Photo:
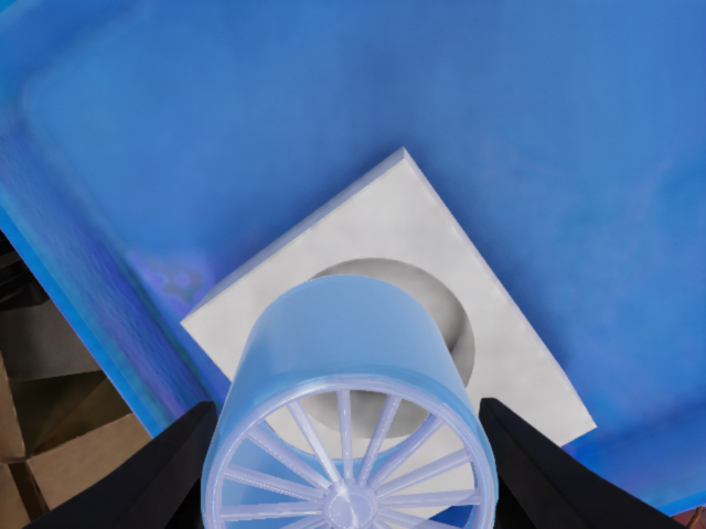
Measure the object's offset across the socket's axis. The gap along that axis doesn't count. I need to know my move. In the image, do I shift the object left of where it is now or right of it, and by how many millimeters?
Right of it, 7.5 mm
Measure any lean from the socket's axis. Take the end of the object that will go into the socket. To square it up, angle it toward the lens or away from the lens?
Toward the lens
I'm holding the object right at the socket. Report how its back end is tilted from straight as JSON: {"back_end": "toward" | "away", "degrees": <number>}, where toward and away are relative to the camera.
{"back_end": "toward", "degrees": 3}
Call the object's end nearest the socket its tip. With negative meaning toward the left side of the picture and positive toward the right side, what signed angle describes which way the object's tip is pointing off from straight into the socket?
-6°
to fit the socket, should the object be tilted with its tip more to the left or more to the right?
right
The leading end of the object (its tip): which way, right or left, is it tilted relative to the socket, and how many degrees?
Left, 6°
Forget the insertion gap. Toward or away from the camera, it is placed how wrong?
Too much toward the camera
